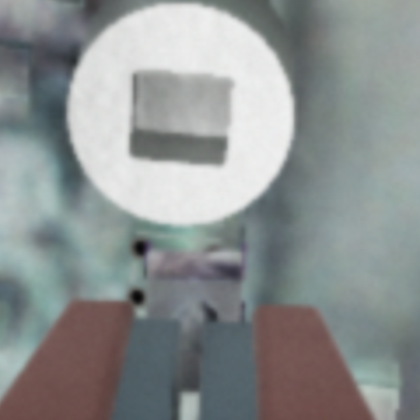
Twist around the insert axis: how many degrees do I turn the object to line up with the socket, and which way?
4°, clockwise
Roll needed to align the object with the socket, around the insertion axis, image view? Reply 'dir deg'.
cw 4
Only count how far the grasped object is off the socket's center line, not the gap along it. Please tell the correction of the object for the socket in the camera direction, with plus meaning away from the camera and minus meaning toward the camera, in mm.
-3.1 mm
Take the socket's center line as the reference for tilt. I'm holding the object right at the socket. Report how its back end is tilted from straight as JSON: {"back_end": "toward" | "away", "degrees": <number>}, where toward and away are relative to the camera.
{"back_end": "away", "degrees": 9}
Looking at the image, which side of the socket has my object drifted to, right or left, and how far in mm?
Right, 2.5 mm
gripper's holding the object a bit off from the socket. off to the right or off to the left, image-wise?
to the right
